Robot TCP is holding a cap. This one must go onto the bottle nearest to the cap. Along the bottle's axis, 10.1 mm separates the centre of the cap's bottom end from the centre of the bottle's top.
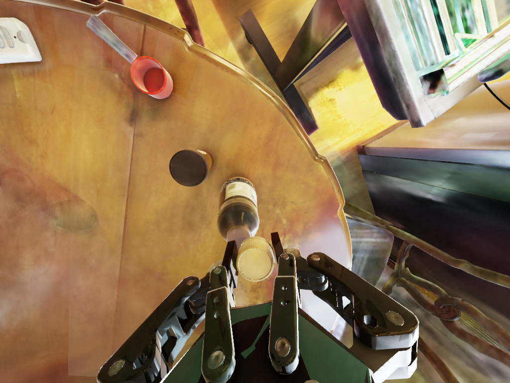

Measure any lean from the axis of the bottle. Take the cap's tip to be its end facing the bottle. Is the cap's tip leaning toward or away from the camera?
It's leaning away from the camera.
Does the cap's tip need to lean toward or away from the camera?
It needs to lean toward the camera.
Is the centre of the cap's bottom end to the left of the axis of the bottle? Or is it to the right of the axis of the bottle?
right
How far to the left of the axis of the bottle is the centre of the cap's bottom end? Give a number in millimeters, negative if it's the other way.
-14
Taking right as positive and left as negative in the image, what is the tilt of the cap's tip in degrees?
6°
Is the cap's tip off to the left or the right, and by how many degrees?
The right, 6°
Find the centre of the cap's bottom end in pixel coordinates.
(255, 253)
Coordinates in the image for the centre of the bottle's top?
(240, 248)
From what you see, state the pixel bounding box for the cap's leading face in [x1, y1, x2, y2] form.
[237, 236, 273, 269]
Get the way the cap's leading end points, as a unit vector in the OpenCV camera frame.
[0.01, -0.14, 0.99]
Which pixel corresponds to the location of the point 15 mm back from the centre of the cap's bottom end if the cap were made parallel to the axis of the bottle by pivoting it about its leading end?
(257, 263)
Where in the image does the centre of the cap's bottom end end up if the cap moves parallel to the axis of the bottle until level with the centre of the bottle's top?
(254, 247)
